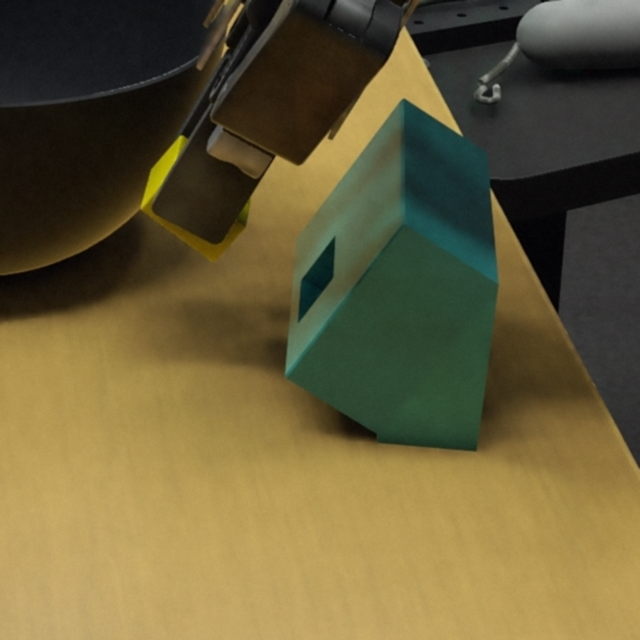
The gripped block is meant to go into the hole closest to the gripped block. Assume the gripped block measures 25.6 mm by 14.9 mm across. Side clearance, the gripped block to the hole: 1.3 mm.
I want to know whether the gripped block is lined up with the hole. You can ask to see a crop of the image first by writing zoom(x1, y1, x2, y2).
zoom(120, 120, 370, 370)
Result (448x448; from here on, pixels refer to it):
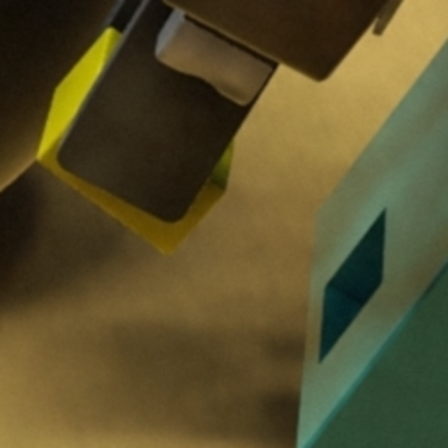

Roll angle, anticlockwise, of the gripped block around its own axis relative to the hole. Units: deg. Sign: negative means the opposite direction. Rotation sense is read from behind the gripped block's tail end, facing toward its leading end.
-3

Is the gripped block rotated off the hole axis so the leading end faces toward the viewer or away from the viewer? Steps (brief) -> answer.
Leading end at (205, 188)
20 mm back along its center line: (104, 114)
If it were straight, that would be at (98, 121)
The difference has a component of 0.6 px toward the viewer
At about 1.01 px/mm, that's 0.6 / 1.01 = 0.6 mm
Its tail end leans asin(0.6 / 20) = 2° that way, so its leading end points away from the viewer
Answer: away

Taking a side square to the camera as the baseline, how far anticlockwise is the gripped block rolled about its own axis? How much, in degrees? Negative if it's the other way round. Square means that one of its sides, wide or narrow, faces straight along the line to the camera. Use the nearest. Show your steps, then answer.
Across its leading end, its midline runs from (176, 220) to (234, 155)
Square to the camera, that would run from (177, 226) to (233, 149)
So it's rolled about 25° clockwise
Answer: -25

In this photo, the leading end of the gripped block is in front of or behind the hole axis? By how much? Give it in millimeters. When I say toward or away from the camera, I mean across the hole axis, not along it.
behind, 7.8 mm
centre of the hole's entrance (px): (352, 285)
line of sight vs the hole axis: 77°
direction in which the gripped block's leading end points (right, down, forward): [0.78, 0.57, 0.26]
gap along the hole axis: 26.7 mm
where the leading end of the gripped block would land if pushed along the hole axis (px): (345, 276)
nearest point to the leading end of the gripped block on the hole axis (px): (211, 196)
